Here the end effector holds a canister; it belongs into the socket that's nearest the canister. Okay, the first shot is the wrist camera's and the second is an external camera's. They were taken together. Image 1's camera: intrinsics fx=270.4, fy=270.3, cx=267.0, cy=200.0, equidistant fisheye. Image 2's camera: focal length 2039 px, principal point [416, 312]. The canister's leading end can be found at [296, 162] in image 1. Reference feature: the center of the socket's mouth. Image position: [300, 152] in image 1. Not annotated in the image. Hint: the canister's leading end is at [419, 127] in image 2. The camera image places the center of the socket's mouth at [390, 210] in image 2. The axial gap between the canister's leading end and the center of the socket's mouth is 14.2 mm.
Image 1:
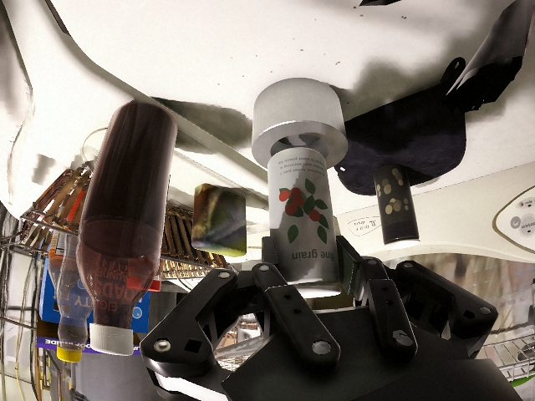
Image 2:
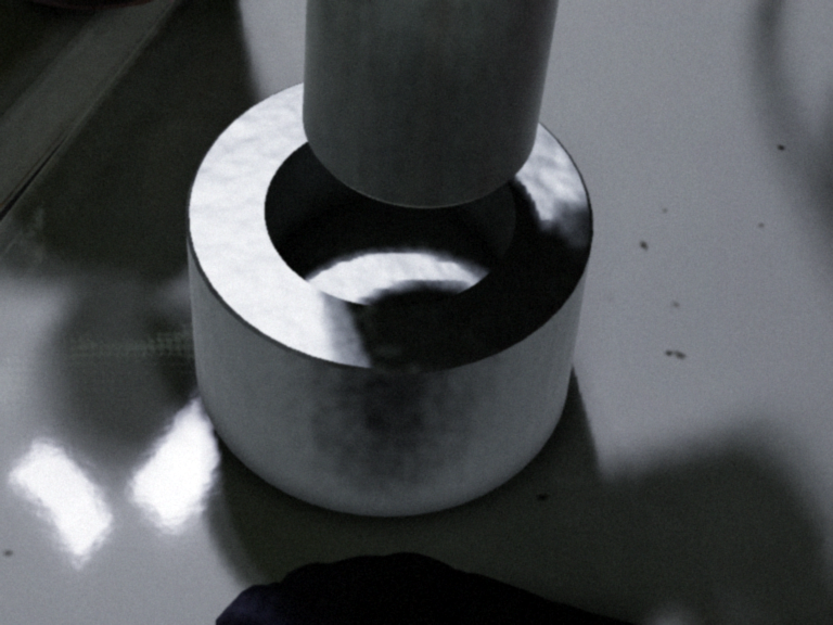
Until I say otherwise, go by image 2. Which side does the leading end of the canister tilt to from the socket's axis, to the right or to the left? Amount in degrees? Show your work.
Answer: Leading end at [419, 127]
30 mm back along its center line: [430, 3]
If it were straight, that would be at [427, 2]
The difference has a component of 3.5 px to the right
At about 5.99 px/mm, that's 3.5 / 5.99 = 0.6 mm
Its tail end leans asin(0.6 / 30) = 1° that way, so its leading end points to the left
Final answer: left, 1°

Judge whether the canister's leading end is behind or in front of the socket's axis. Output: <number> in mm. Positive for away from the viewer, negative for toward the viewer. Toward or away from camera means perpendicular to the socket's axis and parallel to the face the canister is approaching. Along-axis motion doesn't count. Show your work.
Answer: Image 2: leading end at [419, 127], socket at [390, 210]
Image 1: leading end at [296, 162], socket at [300, 152]
Let g be the gap along the axis, d the offset away from image 2's camera, and s the offset to the right in image 2
s ≈ 4.5 mm
In image 2 it looks 14.9 mm out along the axis: 0.67 g + 0.74 d - 0.01 s = 14.9
In image 1 it looks 7.3 mm out along the axis: 0.83 g - 0.35 d - 0.44 s = 7.3
Solving: g = 14.3 mm, d = 7.3 mm
Final answer: +7.3
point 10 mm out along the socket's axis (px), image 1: [300, 163]
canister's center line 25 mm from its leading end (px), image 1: [298, 194]
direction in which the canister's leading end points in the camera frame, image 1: [-0.01, -0.91, 0.41]
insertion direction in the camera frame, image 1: [0.01, -0.92, 0.40]
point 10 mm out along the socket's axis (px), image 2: [391, 172]
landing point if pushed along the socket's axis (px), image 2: [416, 181]
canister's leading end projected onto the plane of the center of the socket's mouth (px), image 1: [295, 146]
